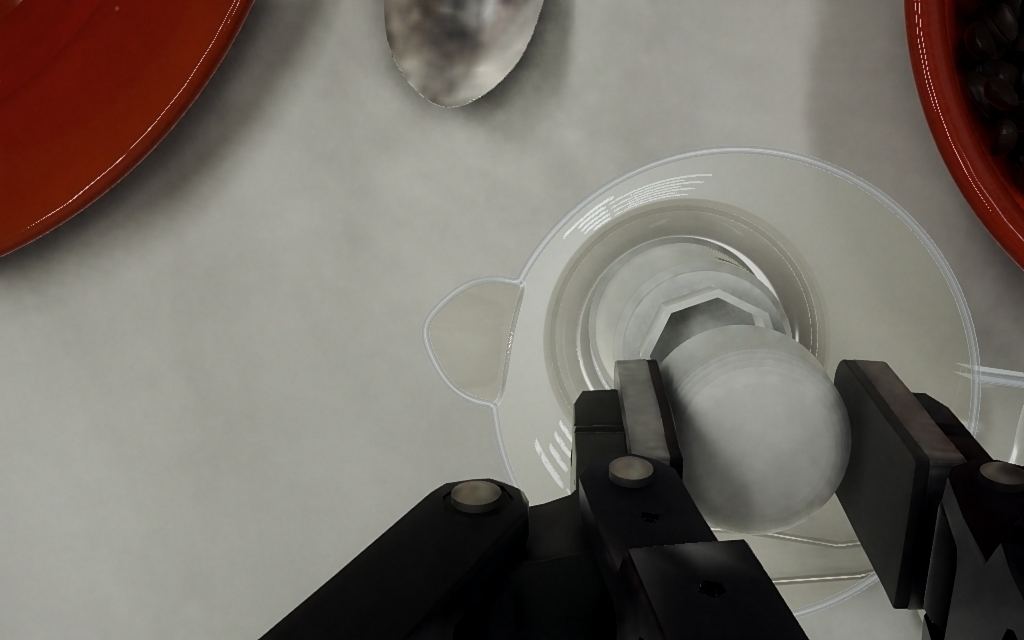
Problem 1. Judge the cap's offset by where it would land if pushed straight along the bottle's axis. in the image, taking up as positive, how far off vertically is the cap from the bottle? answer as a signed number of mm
-7.0 mm
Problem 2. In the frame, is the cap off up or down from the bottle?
down
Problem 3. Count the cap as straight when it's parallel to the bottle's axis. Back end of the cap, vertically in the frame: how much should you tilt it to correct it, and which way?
3°, up
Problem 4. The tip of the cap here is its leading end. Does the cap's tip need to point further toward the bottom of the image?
Yes
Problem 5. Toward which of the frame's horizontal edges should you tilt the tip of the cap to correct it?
Toward the bottom edge
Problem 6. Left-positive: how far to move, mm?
1.1 mm
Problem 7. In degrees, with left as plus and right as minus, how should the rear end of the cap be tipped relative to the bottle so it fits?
+2°
